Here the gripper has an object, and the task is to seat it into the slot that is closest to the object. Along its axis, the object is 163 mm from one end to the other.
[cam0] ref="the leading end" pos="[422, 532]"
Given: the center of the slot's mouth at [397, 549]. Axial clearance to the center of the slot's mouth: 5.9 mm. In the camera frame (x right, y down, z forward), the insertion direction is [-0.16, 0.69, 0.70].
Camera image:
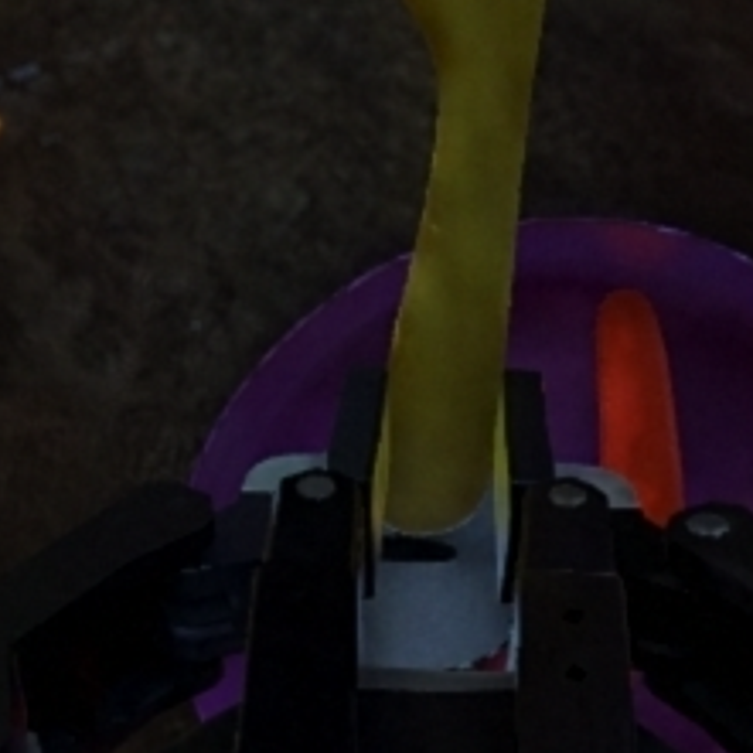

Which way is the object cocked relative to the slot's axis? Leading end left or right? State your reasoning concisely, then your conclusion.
Leading end at [422, 532]
50 mm back along its center line: [444, 325]
If it were straight, that would be at [478, 330]
The difference has a component of 34.1 px left
At about 6.32 px/mm, that's 34.1 / 6.32 = 5.4 mm
Its back end leans asin(5.4 / 50) = 6° that way, so its leading end points right
Final answer: right

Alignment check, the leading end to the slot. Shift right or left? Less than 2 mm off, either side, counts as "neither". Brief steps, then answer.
Leading end at [422, 532], slot at [397, 549]
Gap along the axis ≈ 5.9 mm
Pushed straight in, it lands at [416, 551]
Its miss has a component of 19.1 px right
Scale that way ≈ 5.16 px/mm
Offset = 19.1 / 5.16 = 3.7 mm
Final answer: left
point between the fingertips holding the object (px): [438, 422]
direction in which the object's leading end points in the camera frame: [-0.05, 0.71, 0.71]
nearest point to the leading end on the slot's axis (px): [402, 529]
